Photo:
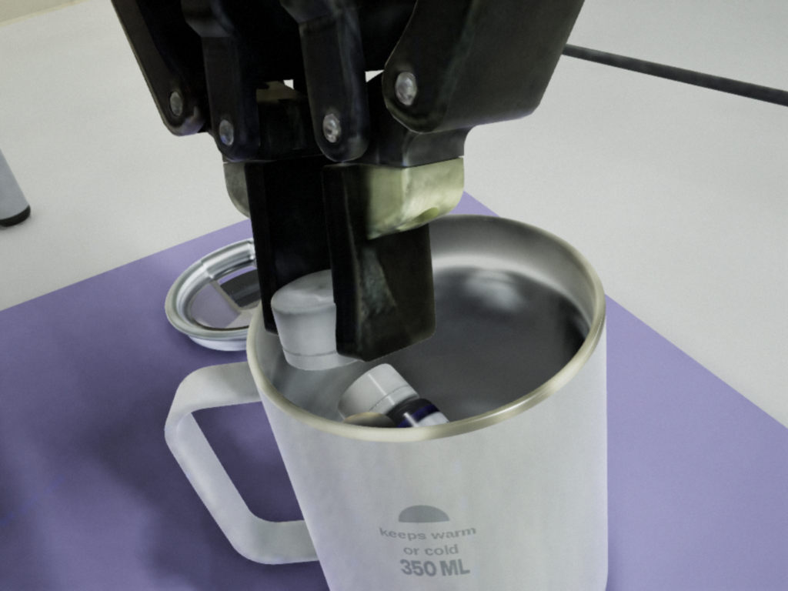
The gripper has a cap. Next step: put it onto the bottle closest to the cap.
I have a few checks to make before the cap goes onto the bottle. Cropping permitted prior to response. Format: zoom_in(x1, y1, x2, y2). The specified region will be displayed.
zoom_in(220, 250, 470, 500)
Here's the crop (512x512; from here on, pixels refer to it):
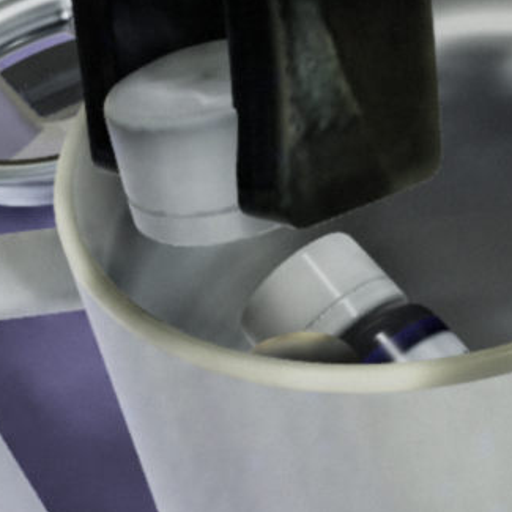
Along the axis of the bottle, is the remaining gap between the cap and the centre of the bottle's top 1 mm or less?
No
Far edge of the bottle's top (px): x=279, y=334
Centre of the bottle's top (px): x=292, y=382
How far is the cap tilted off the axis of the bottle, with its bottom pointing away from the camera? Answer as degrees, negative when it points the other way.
-12.2
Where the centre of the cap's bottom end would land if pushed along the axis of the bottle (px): x=284, y=375
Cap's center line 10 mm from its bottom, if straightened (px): x=215, y=117
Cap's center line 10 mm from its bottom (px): x=212, y=107
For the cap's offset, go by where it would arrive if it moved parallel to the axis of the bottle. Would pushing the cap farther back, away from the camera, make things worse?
Yes
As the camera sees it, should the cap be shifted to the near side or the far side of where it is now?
the near side
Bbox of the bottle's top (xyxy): [222, 331, 362, 437]
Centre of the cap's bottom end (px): x=236, y=194
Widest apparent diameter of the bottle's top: 144 px
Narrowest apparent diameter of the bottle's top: 101 px
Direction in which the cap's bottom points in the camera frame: [0.21, 0.90, 0.38]
